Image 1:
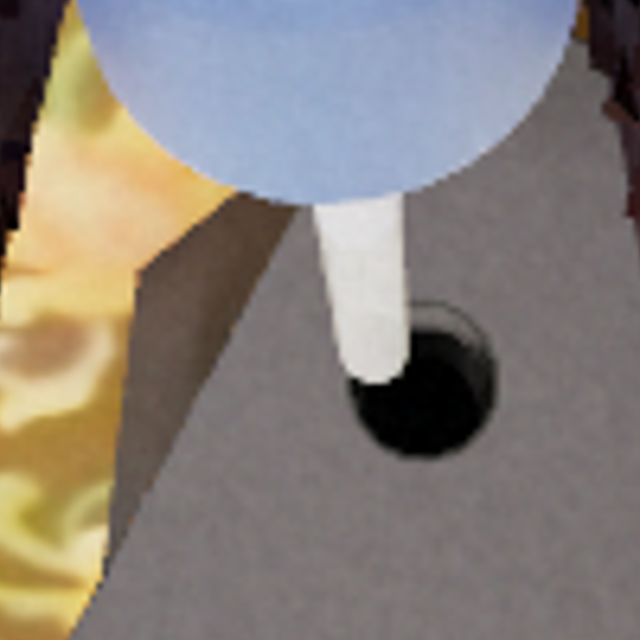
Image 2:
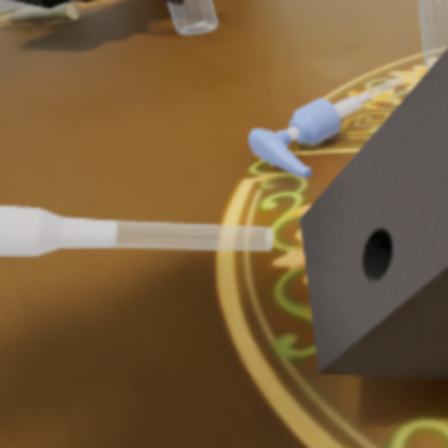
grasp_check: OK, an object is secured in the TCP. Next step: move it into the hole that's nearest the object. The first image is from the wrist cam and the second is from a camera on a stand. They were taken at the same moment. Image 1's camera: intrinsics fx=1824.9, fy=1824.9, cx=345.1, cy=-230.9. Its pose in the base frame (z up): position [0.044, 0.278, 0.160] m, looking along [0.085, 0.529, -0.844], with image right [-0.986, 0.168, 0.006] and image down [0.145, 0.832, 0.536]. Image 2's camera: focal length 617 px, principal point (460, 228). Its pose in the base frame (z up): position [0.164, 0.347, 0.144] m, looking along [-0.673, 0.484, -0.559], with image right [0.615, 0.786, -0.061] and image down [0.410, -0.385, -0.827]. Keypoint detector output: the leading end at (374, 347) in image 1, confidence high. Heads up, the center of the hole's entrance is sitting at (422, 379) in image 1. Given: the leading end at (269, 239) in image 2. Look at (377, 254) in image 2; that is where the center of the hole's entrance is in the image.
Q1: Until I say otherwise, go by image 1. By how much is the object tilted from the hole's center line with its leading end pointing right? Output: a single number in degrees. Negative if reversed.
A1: 1

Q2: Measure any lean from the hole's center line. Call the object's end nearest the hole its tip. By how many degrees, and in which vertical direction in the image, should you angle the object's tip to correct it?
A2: 9° up

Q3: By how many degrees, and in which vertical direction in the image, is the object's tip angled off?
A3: 9° down

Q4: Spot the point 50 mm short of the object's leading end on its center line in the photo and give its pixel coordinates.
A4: (339, 39)

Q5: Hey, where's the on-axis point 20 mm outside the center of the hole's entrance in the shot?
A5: (424, 351)

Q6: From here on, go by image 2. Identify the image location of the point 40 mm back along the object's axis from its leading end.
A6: (23, 231)

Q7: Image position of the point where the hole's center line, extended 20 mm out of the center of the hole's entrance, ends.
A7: (298, 239)

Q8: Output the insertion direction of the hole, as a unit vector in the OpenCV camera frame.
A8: [0.75, 0.18, 0.64]

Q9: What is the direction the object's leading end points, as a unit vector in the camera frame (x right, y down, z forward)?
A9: [0.80, 0.04, 0.60]

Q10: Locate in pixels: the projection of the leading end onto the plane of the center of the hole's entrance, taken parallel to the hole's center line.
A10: (384, 260)

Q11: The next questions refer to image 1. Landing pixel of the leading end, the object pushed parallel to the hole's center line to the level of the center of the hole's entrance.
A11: (380, 386)

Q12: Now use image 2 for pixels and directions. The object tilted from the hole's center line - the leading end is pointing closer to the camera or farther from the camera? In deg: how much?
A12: closer, 3 degrees

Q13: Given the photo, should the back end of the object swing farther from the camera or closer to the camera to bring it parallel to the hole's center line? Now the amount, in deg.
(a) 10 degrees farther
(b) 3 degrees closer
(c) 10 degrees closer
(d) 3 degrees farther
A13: b
